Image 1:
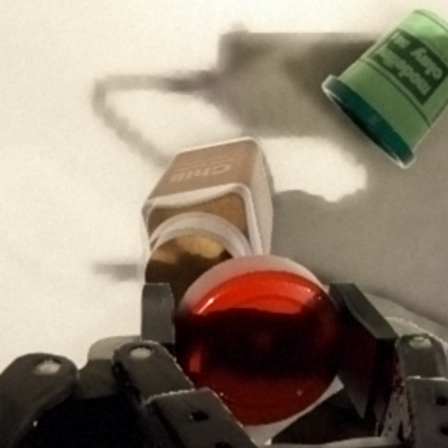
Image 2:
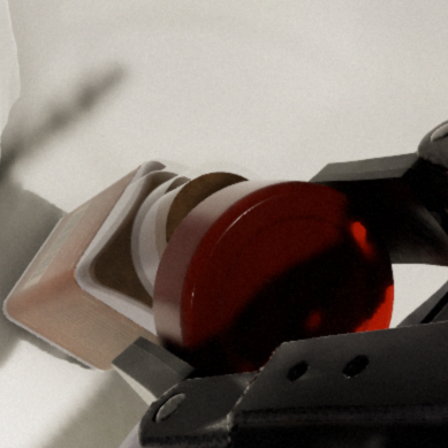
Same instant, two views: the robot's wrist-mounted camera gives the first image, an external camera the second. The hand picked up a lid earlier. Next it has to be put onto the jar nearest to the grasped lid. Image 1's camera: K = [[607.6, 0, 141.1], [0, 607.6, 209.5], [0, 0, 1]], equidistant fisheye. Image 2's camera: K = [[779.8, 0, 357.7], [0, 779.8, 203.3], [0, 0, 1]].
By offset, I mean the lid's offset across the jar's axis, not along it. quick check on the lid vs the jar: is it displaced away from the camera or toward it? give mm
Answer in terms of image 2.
toward the camera, 18.1 mm
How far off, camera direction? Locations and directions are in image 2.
18.1 mm too close to the camera.
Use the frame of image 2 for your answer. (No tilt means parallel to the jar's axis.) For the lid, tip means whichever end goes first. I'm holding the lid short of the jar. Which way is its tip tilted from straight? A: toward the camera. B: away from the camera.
B
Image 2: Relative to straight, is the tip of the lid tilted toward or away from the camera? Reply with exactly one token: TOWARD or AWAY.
AWAY
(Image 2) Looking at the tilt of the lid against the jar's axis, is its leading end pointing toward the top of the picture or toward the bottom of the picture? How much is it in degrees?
up, 13 deg
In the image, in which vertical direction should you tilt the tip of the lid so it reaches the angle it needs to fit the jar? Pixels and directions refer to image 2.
Down
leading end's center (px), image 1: (253, 331)
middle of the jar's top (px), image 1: (192, 280)
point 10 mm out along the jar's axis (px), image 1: (187, 294)
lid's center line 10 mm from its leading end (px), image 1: (260, 346)
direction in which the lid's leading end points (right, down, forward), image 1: [0.00, -0.21, 0.98]
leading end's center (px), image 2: (262, 292)
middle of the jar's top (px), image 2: (228, 235)
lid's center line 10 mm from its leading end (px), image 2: (286, 299)
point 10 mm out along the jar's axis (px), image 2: (248, 227)
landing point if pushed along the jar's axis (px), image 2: (181, 313)
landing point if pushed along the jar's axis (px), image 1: (260, 273)
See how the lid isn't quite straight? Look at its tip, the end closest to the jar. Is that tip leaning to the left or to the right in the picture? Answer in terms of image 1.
Left
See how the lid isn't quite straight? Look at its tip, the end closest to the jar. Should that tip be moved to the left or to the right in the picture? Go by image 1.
Right
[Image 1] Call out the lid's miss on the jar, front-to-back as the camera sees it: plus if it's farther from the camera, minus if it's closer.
-8.3 mm
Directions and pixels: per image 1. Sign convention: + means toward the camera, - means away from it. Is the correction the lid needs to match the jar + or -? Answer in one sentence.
The correction is -.
